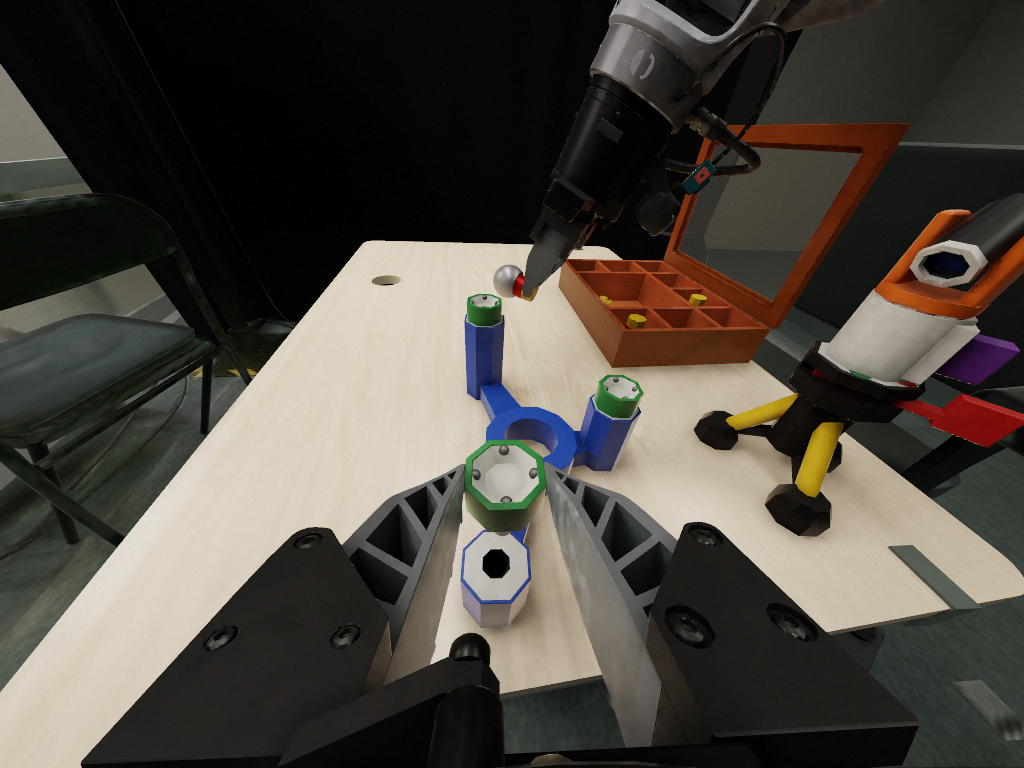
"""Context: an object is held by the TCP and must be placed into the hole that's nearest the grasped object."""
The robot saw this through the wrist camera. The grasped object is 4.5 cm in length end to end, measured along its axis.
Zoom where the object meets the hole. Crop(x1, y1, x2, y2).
crop(420, 470, 580, 630)
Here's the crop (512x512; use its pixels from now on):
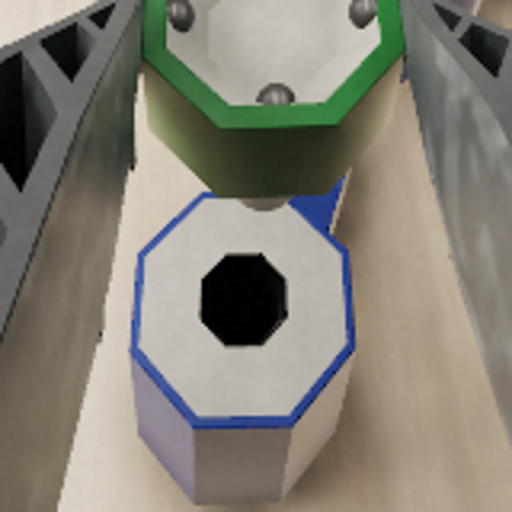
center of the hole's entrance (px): (243,298)
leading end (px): (263,178)
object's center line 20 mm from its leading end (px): (267,110)
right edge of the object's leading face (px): (299,181)
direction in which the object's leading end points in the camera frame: [-0.04, 0.75, 0.66]
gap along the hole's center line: 32.7 mm
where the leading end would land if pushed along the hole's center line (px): (255,275)
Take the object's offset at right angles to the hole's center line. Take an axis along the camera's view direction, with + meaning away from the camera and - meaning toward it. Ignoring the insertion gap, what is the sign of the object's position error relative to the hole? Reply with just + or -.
+
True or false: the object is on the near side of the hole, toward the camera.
False
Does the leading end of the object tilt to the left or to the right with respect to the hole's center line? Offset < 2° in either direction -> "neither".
neither
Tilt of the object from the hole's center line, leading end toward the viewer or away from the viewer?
away
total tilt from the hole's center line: 2.5°
